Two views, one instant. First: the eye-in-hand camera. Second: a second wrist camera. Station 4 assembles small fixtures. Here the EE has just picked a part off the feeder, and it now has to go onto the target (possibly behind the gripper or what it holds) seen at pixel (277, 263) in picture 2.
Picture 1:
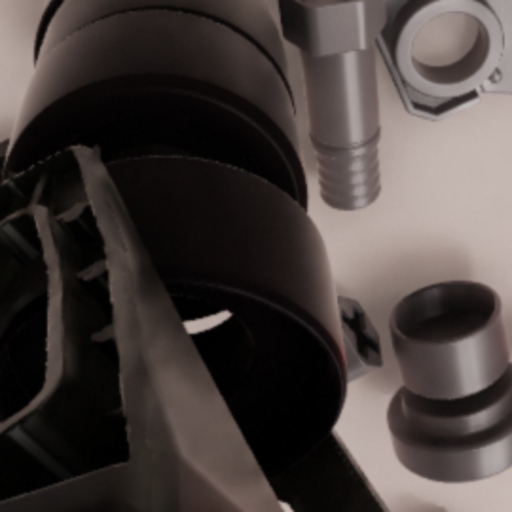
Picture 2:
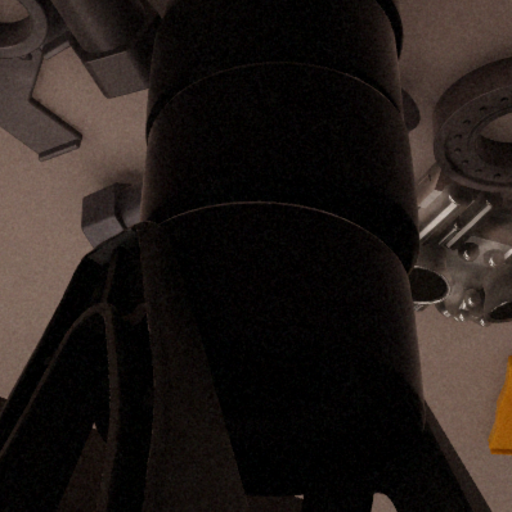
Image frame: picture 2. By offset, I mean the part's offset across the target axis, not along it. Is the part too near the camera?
Yes

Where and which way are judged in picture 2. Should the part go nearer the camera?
No

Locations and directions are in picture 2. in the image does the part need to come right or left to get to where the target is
right

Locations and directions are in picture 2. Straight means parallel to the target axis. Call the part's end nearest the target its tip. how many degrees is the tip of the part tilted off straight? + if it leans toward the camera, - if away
-5°

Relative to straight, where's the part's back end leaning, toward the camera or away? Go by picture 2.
It's leaning toward the camera.
